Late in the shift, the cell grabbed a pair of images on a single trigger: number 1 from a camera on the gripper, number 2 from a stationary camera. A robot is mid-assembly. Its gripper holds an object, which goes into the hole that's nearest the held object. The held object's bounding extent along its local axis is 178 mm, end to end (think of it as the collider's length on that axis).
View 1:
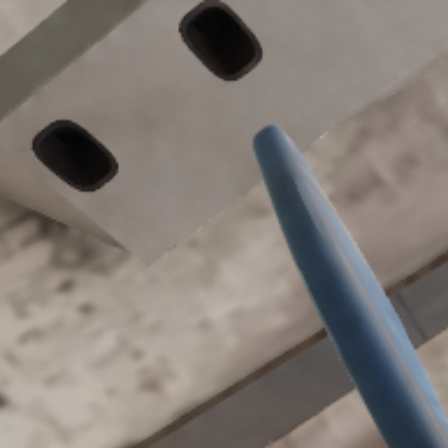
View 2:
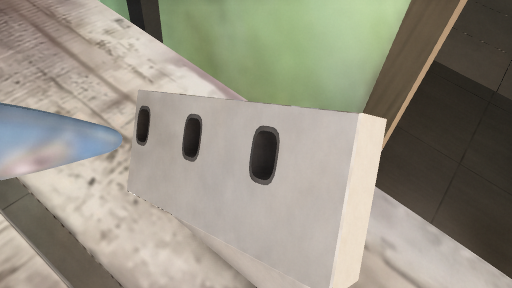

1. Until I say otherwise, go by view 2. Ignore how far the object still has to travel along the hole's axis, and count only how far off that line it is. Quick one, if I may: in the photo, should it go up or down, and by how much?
Up, 1.6 mm
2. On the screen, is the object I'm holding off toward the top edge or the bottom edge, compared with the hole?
bottom
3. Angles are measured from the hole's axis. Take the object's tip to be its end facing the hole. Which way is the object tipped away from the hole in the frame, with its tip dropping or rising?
rising
